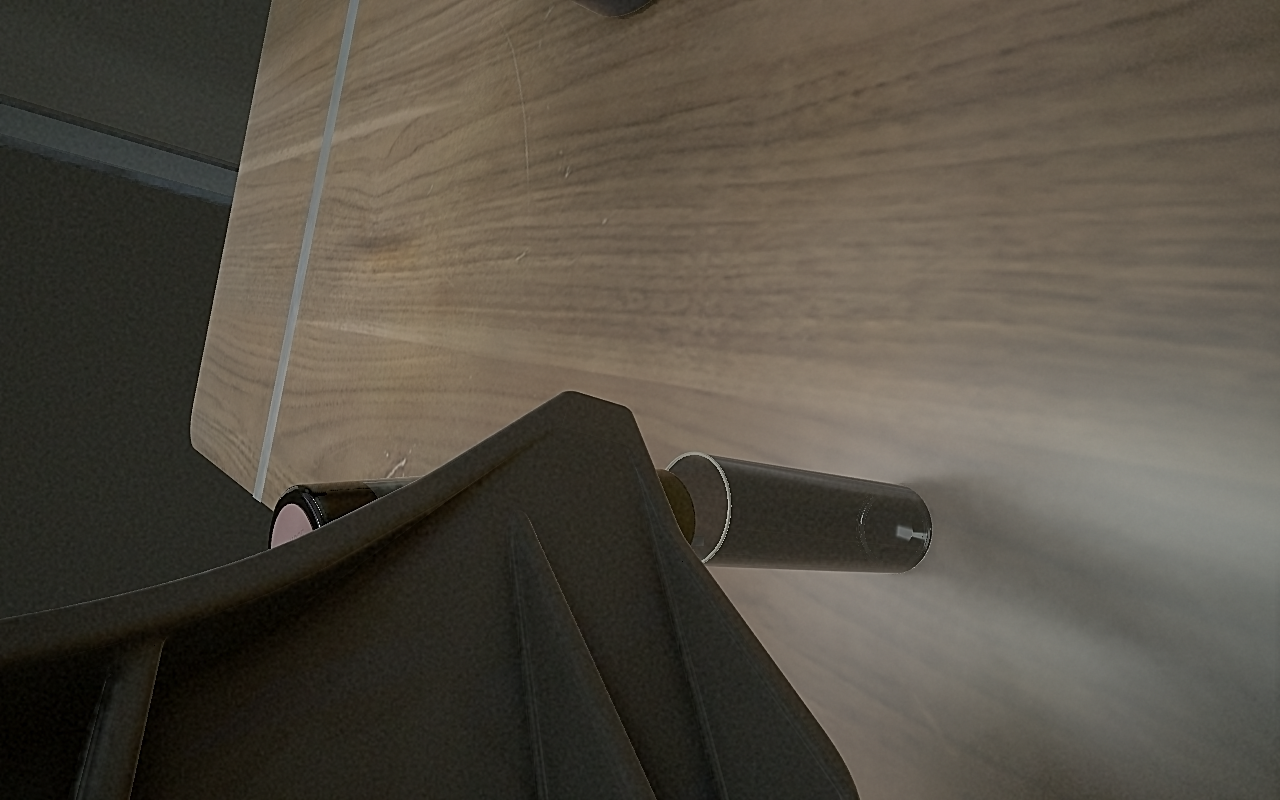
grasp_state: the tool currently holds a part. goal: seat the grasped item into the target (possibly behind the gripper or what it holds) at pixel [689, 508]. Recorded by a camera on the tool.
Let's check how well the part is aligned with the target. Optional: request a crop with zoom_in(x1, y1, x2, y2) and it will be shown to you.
zoom_in(550, 440, 780, 670)
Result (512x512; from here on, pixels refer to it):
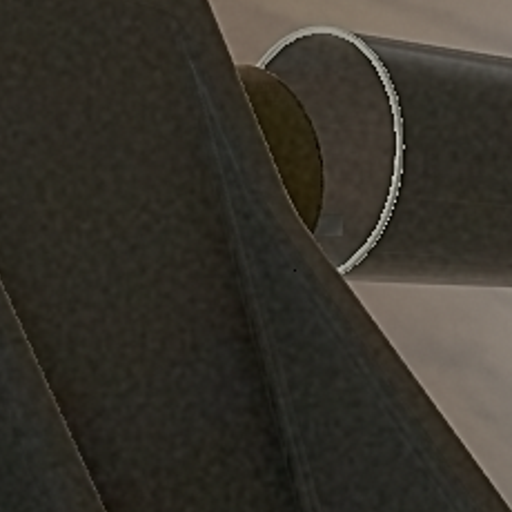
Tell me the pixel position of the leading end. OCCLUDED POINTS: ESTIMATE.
(249, 171)
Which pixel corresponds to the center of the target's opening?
(309, 152)
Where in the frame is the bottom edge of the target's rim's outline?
(299, 275)
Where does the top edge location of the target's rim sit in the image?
(319, 32)
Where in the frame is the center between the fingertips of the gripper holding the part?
(21, 14)
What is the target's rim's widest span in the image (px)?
243 px
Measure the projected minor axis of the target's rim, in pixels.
161 px
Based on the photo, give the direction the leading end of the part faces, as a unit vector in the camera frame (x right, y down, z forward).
[0.73, 0.00, 0.68]
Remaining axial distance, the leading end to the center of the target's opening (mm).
3.8 mm
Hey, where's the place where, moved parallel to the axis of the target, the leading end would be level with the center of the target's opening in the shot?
(288, 174)
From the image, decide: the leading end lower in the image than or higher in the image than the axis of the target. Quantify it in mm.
lower, 1.7 mm
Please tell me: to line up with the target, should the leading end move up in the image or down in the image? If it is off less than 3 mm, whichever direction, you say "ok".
ok
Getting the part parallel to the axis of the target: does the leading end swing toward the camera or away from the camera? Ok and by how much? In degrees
toward, 4°
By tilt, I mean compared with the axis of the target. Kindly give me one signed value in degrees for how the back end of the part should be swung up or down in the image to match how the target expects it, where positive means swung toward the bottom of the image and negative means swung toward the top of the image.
-9°
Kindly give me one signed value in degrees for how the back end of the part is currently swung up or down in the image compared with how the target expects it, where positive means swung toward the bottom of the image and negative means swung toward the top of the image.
+9°
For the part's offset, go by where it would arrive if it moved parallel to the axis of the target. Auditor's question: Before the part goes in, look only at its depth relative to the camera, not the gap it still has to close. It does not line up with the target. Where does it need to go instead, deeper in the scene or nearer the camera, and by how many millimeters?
Nearer the camera, 2.2 mm
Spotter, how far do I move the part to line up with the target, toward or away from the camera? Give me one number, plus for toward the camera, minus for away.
+2.2 mm
